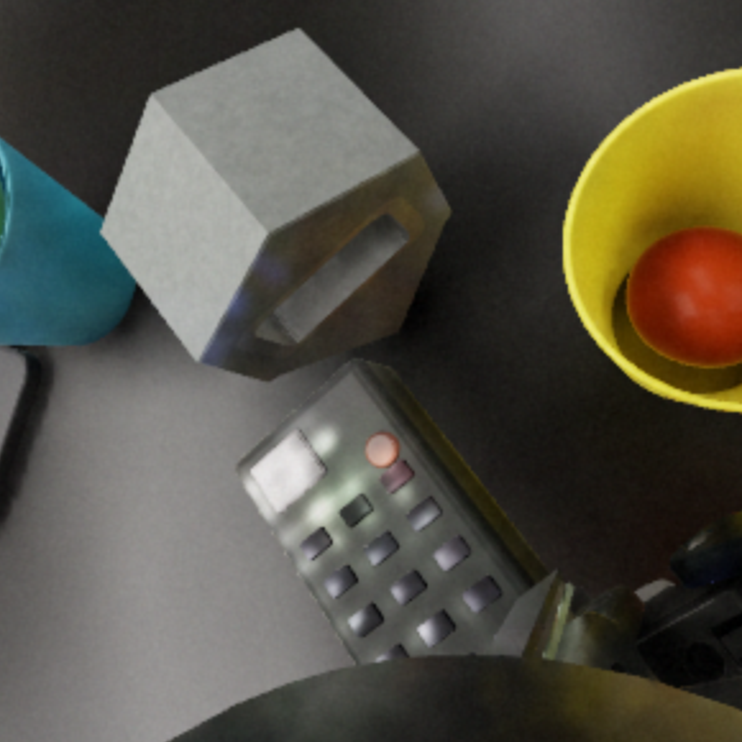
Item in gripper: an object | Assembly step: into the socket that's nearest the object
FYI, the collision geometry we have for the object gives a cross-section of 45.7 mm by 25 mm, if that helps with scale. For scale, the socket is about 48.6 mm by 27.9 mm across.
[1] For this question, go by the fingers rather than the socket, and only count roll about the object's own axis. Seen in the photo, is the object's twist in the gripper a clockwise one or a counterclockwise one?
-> It's a counterclockwise twist.
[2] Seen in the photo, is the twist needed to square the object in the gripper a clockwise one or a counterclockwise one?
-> It's a clockwise twist.
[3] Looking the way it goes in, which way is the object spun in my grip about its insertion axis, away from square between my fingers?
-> Counterclockwise
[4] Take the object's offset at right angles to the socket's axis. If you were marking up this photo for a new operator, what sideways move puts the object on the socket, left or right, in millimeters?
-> Right, 27.0 mm
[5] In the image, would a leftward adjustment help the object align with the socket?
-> No
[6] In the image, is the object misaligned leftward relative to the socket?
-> Yes
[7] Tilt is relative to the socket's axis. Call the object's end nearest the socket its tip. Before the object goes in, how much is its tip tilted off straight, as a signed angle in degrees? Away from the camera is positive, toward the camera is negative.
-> +6°
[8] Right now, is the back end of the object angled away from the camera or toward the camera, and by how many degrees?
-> Toward the camera, 6 degrees
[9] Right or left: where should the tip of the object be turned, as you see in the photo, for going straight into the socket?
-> left
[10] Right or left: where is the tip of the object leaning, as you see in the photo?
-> right
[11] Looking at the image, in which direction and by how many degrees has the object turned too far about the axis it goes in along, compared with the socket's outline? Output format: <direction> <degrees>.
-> counterclockwise 5
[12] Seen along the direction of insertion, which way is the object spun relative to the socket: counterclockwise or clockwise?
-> It's spun counterclockwise.
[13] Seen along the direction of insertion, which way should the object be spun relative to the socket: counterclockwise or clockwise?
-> It should be spun clockwise.
